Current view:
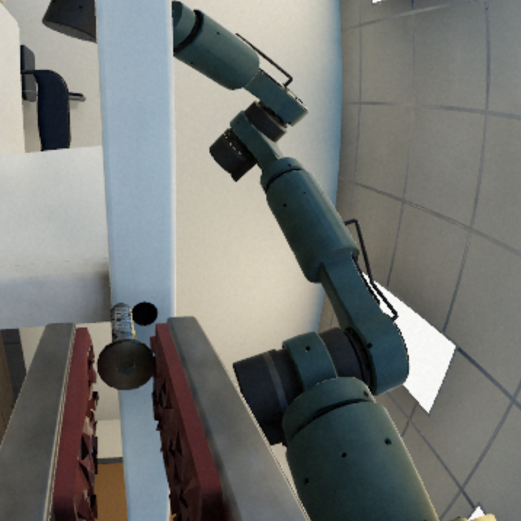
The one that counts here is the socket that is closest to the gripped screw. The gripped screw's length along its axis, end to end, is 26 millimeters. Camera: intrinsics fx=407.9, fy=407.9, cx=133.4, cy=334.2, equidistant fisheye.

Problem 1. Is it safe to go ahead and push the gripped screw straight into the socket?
Not yet. Swing the gripped screw's rear end 5° away from the camera, pivoting on its leading end. Move the gripped screw 5.4 mm right and 2.2 mm away from the camera. Then slide it straight in.

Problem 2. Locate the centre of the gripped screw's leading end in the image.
(120, 311)

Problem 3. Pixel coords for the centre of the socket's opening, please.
(144, 314)

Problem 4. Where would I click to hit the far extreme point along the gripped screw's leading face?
(122, 321)

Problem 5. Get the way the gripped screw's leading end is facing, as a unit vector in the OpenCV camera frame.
[-0.06, -0.42, 0.90]

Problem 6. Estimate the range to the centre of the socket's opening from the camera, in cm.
9.7 cm

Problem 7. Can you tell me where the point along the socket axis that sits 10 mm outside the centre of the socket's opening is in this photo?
(148, 335)

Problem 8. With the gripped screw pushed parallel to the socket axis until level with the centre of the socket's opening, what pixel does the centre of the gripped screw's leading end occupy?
(120, 308)
